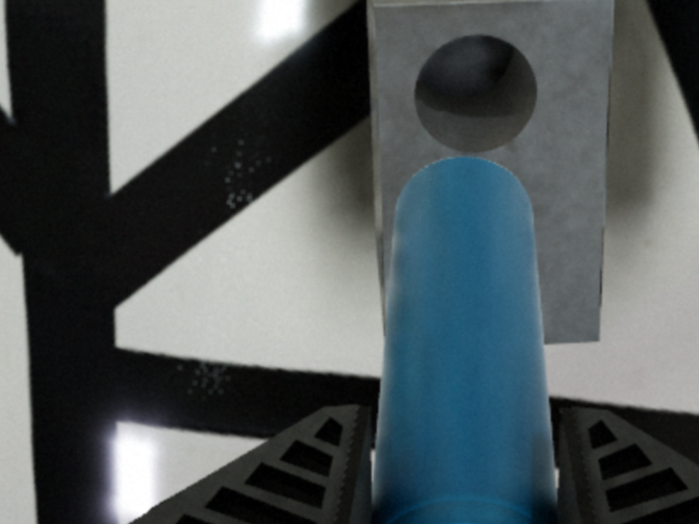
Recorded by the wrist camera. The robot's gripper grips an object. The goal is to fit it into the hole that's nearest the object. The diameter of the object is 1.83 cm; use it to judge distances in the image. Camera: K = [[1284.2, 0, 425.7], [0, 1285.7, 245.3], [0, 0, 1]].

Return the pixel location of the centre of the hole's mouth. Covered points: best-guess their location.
(475, 94)

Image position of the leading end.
(463, 214)

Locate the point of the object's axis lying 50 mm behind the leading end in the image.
(464, 474)

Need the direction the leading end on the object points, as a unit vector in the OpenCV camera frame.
[0.02, -0.55, 0.84]

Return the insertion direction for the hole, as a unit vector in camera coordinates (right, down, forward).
[-0.07, -0.42, 0.91]

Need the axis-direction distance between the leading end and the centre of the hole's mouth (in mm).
35.2 mm

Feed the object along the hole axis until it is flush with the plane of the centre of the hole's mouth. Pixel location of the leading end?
(442, 125)

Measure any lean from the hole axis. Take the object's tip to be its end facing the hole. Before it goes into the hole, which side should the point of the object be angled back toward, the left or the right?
It should be angled back toward the left.

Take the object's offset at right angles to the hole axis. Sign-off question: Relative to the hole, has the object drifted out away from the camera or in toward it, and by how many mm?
Out away from the camera, 3.4 mm

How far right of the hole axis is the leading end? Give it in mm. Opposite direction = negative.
-6.5

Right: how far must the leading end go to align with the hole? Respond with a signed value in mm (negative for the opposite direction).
6.5

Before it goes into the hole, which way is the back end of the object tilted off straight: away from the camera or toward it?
The back end is tilted 7° away from the camera.
